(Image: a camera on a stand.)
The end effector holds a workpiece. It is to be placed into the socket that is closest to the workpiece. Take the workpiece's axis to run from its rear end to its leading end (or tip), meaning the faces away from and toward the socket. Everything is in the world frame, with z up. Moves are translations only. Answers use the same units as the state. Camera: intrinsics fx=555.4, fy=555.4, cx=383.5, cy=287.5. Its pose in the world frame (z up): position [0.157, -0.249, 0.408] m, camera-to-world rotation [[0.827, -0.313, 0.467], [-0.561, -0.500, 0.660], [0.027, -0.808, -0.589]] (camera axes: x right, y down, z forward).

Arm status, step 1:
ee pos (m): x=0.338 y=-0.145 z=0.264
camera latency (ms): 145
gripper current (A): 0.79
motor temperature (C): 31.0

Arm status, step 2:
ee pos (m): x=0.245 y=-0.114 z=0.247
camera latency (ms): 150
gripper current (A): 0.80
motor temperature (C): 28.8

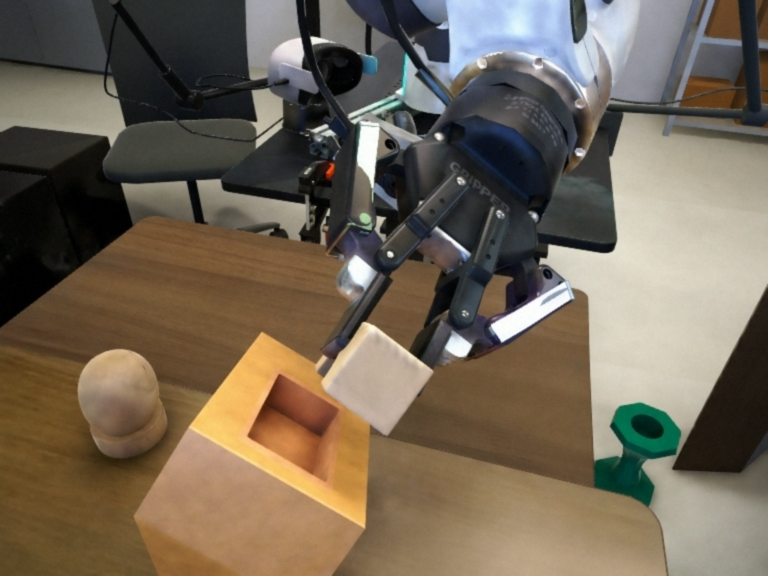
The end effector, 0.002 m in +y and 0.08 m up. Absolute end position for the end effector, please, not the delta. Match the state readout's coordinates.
x=0.245 y=-0.112 z=0.327

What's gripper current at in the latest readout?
0.80 A

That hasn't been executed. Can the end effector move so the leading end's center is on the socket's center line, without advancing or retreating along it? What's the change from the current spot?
x=-0.003 y=0.011 z=0.002

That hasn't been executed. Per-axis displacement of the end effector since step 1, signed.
x=-0.093 y=0.031 z=-0.017
